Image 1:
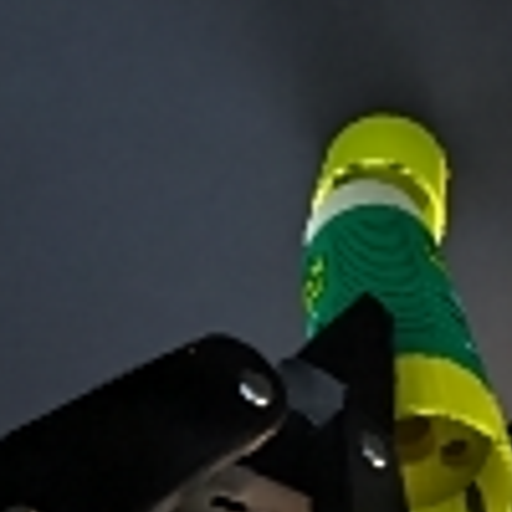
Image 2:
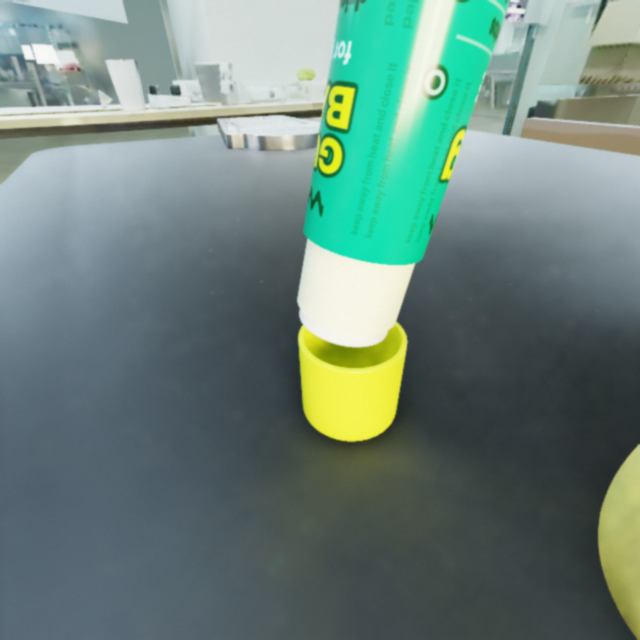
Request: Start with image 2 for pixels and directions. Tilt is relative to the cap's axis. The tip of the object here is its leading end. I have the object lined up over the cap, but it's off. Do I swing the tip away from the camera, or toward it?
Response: Away from the camera.
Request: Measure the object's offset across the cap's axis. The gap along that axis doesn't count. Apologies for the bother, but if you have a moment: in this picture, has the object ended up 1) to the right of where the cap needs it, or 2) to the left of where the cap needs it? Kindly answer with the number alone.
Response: 2
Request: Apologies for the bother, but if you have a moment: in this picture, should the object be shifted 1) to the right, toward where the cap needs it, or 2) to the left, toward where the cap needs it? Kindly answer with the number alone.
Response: 1
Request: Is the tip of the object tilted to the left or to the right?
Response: The tip is tilted to the left.
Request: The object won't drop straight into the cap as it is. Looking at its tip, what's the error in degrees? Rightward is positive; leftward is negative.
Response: -11°
